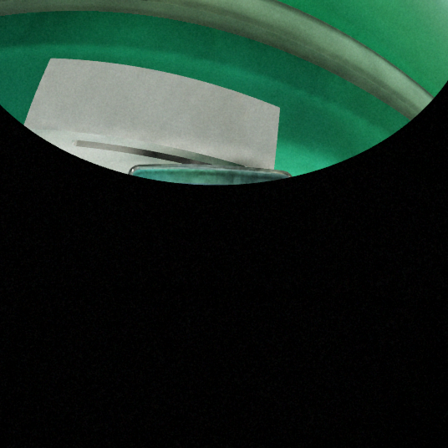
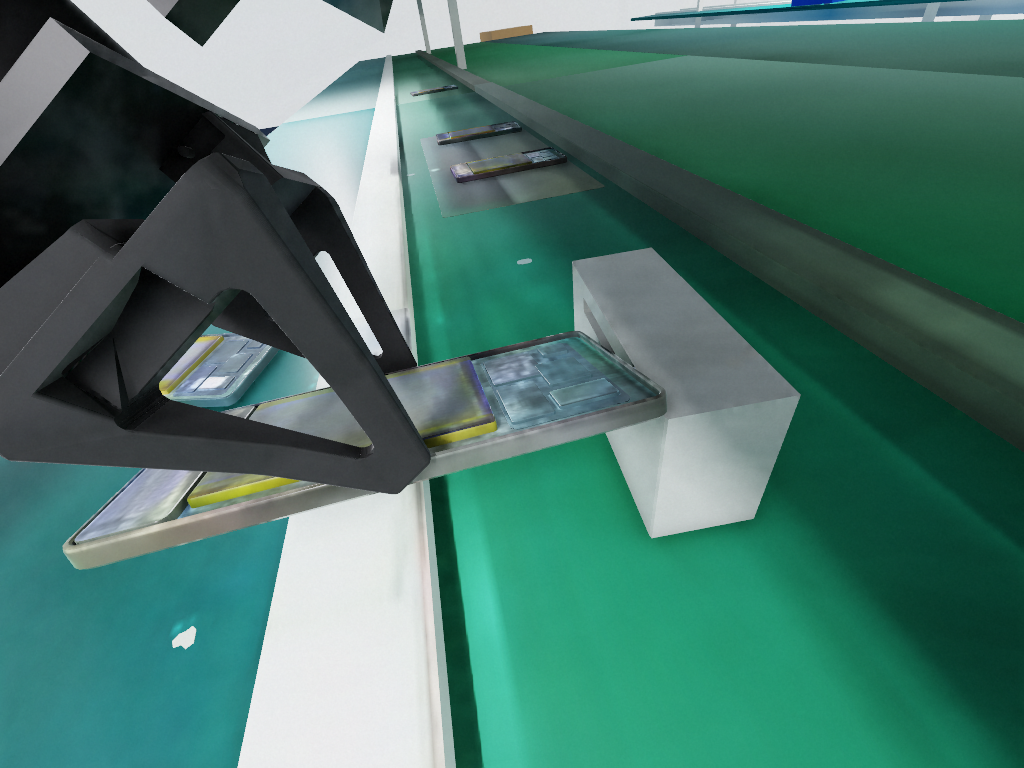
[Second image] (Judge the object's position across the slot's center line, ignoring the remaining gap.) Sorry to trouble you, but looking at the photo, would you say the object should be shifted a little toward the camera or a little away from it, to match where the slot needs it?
away
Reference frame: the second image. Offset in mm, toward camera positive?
31.9 mm
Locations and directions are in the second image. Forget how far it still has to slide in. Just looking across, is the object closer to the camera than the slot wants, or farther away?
closer
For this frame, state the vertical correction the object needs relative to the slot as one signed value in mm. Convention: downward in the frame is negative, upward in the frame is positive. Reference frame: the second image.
+7.3 mm
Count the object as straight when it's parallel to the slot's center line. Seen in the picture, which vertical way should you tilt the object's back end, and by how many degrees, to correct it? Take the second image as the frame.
Up, 3.2°
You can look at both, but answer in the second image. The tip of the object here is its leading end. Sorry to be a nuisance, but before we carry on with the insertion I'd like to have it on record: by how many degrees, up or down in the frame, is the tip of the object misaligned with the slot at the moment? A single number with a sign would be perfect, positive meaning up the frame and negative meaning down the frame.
+3.2°
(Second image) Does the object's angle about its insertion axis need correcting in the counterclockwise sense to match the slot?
No.
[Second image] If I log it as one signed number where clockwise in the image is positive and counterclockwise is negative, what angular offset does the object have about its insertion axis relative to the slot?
-16.1°
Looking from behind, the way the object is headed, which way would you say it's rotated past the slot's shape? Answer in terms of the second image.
Counterclockwise.
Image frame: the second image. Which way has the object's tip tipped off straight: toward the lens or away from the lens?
Away from the lens, by 5.8°.
